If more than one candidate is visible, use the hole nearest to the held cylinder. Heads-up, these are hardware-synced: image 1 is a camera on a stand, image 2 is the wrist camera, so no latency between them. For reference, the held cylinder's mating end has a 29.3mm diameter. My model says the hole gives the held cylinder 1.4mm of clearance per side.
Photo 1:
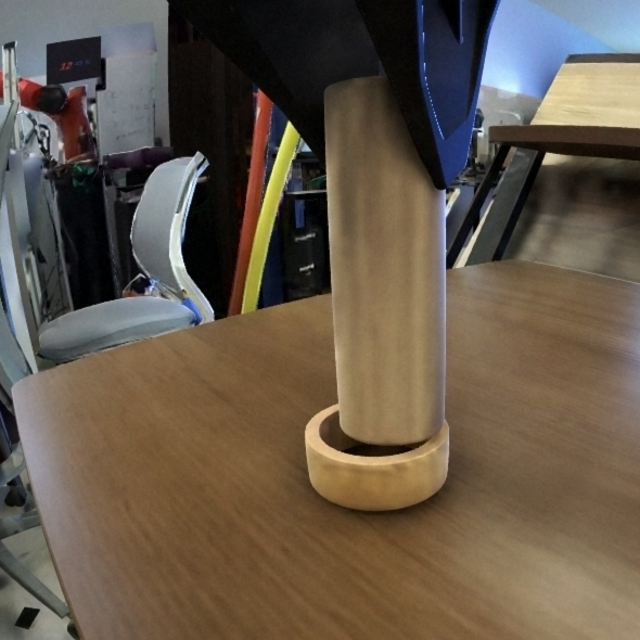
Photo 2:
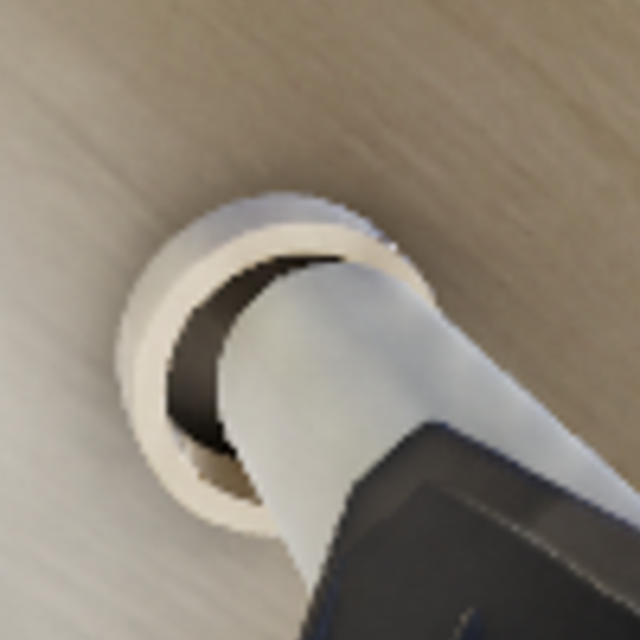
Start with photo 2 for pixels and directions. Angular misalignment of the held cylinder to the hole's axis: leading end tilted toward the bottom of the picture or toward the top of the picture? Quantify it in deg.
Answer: down, 2°

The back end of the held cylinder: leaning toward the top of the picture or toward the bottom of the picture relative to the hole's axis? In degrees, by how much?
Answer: up, 2°
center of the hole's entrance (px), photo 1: (376, 426)
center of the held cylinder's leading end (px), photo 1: (392, 422)
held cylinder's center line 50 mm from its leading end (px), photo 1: (387, 241)
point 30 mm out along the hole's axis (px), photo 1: (373, 323)
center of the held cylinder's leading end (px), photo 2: (331, 375)
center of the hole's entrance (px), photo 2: (295, 379)
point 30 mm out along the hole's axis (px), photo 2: (357, 475)
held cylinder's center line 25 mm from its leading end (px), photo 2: (382, 443)
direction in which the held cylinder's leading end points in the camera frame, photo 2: [-0.31, -0.04, 0.95]
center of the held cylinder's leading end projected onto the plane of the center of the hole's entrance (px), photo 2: (329, 372)
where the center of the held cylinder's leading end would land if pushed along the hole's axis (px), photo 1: (392, 426)

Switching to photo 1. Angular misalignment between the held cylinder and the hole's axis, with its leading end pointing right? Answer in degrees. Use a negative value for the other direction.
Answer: 1

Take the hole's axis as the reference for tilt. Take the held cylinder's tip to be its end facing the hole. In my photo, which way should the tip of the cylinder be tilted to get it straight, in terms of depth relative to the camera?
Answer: Away from the camera
